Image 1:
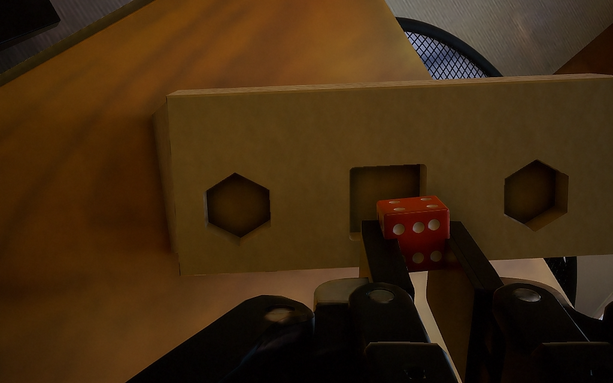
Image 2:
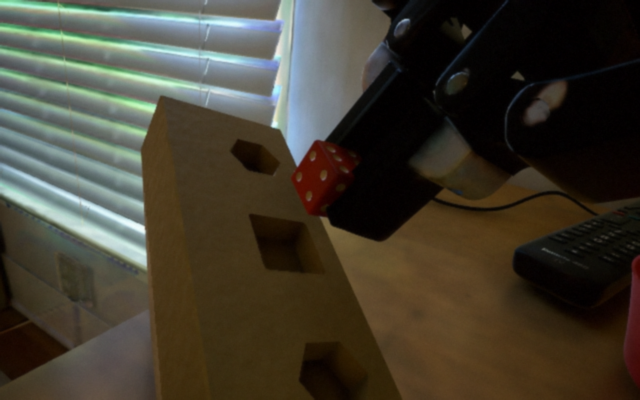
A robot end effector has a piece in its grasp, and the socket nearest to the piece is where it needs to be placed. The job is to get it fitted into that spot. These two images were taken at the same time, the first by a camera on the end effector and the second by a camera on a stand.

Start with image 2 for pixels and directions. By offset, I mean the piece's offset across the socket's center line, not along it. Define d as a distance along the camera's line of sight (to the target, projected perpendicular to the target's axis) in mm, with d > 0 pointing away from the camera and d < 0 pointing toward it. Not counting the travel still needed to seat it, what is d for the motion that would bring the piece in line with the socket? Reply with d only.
-3.1

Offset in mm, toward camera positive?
-3.1 mm

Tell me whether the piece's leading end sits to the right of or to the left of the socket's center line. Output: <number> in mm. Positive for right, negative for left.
+0.4

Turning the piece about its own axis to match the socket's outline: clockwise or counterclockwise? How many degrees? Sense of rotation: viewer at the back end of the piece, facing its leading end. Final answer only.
3° clockwise

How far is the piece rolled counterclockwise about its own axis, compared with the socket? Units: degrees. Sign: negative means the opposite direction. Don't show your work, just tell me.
+3

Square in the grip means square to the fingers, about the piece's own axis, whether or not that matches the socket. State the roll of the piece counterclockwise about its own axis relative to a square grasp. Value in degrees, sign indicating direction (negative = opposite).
+5
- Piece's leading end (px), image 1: (407, 226)
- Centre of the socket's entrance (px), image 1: (387, 202)
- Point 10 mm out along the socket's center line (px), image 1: (394, 211)
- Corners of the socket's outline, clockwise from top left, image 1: (347, 167), (426, 163), (426, 237), (349, 241)
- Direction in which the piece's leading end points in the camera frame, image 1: [-0.05, -0.19, 0.98]
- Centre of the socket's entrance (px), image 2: (287, 243)
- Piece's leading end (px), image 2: (319, 200)
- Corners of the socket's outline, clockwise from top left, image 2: (248, 213), (305, 221), (327, 274), (265, 270)
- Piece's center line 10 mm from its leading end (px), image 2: (337, 172)
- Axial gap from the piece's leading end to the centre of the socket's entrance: 16.2 mm
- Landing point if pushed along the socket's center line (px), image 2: (292, 239)
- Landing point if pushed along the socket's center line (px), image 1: (395, 211)

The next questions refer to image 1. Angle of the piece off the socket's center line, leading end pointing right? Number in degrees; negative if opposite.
0
